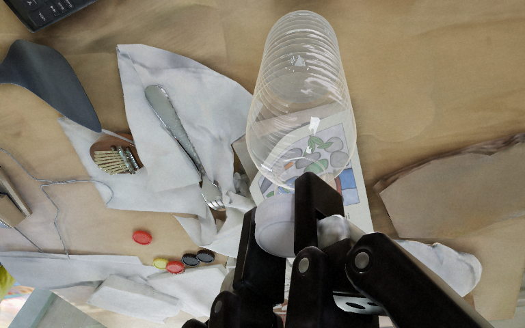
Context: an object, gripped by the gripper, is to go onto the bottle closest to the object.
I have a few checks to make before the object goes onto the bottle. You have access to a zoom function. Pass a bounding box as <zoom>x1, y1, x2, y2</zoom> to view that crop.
<zoom>230, 120, 380, 270</zoom>
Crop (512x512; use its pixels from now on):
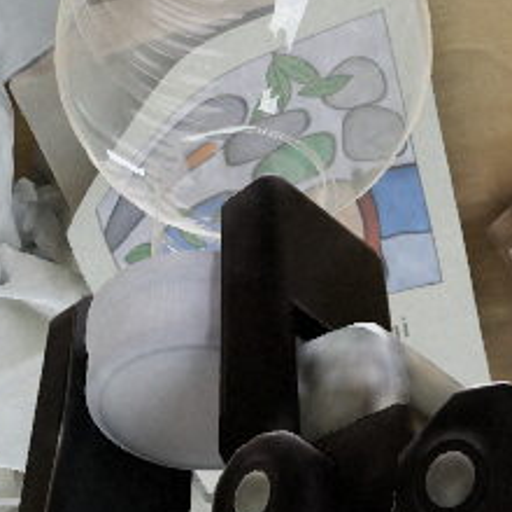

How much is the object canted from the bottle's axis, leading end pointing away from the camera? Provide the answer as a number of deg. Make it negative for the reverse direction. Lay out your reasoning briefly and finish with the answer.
If it were straight, the object would be seen about 50° from end-on
It's seen about 51° from end-on
Its rear end leans 51 - 50 = 1° away from the camera, so its leading end points towards the camera
So: -1

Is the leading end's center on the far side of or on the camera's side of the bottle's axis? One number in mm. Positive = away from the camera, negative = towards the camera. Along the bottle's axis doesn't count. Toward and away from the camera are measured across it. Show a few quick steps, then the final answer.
Leading end at (202, 328), bottle at (239, 208)
Gap along the axis ≈ 24.4 mm
Pushed straight on, it lands at (207, 192)
Its miss has a component of 14.6 px towards the camera
Scale that way ≈ 5.2 px/mm
Offset = 14.6 / 5.2 = 2.8 mm
So: -2.8

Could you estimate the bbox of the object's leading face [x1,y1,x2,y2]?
[88, 248, 319, 397]

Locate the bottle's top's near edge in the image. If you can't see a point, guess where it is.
(242, 132)

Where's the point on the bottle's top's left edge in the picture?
(141, 205)

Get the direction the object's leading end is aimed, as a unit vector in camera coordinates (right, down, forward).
[0.08, -0.66, 0.75]

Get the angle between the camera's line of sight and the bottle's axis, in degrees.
44
